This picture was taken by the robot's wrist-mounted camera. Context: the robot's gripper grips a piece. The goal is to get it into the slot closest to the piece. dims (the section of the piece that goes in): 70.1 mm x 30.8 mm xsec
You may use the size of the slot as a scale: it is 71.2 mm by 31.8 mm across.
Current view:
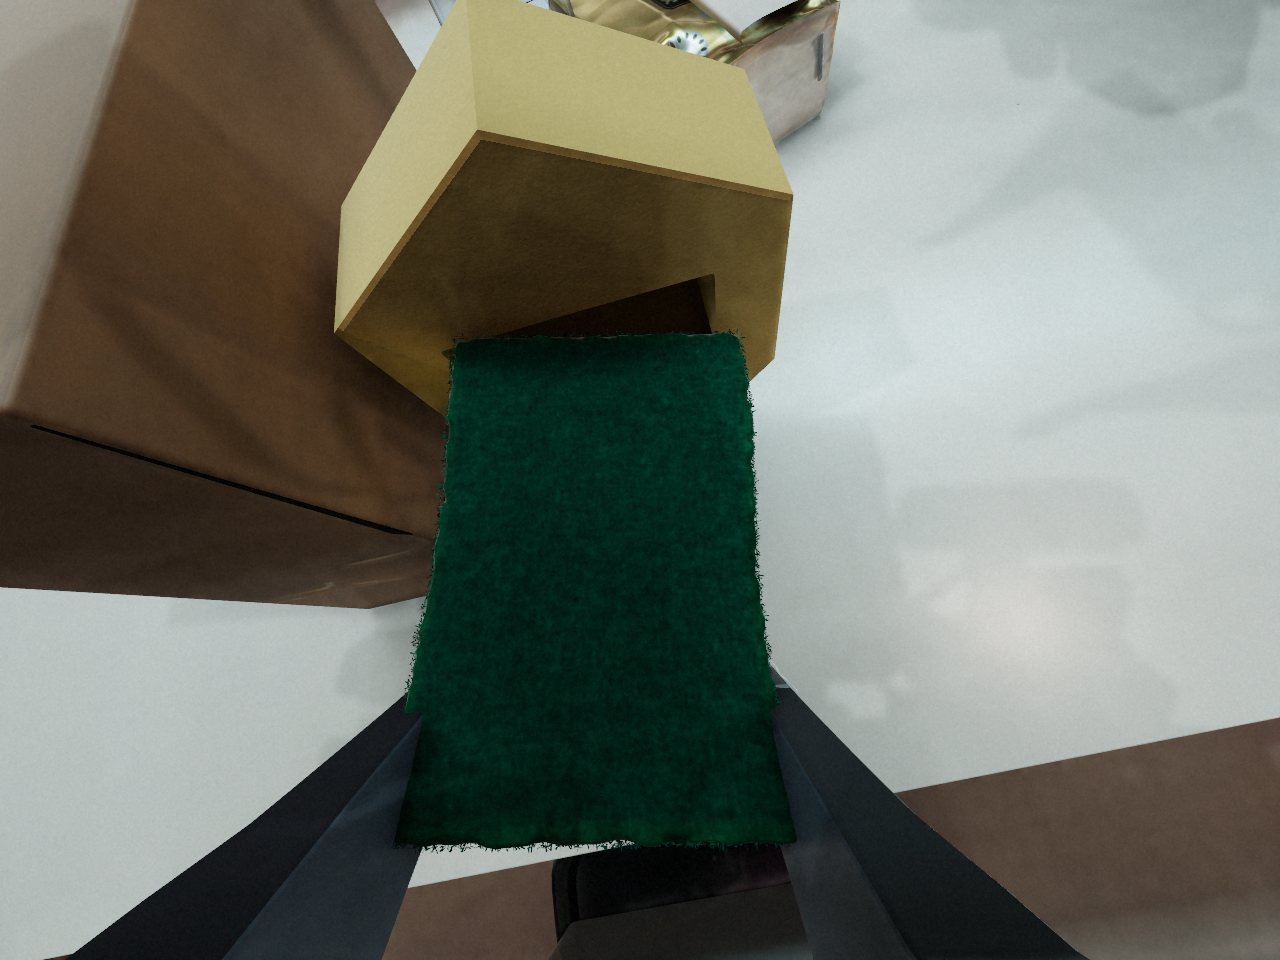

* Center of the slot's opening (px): [590, 349]
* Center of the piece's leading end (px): [602, 365]
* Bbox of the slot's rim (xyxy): [439, 272, 719, 407]
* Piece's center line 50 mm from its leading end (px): [599, 551]
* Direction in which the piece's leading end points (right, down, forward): [-0.01, -0.93, 0.37]
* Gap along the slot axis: 7.7 mm
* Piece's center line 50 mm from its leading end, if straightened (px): [634, 548]
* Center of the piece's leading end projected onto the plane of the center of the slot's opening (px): [598, 341]

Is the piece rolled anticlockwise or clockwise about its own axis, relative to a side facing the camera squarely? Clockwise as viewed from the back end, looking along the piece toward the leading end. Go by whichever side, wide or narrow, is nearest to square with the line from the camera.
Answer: Anticlockwise

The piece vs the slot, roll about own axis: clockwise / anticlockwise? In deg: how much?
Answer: Clockwise, 11°

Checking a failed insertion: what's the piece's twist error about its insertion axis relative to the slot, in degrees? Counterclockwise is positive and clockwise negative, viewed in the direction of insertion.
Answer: -11°

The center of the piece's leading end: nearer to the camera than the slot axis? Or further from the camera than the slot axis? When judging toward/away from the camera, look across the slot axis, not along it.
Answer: Nearer

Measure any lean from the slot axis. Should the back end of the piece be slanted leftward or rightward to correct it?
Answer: It should be slanted rightward.

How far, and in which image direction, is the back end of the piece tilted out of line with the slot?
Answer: 9° to the left

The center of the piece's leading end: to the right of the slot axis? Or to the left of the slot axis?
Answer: Right

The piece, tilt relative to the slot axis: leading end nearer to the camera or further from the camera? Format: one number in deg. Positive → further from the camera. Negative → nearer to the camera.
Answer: 1

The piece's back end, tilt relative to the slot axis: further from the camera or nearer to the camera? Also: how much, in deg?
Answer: Nearer, 1°
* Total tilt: 9°
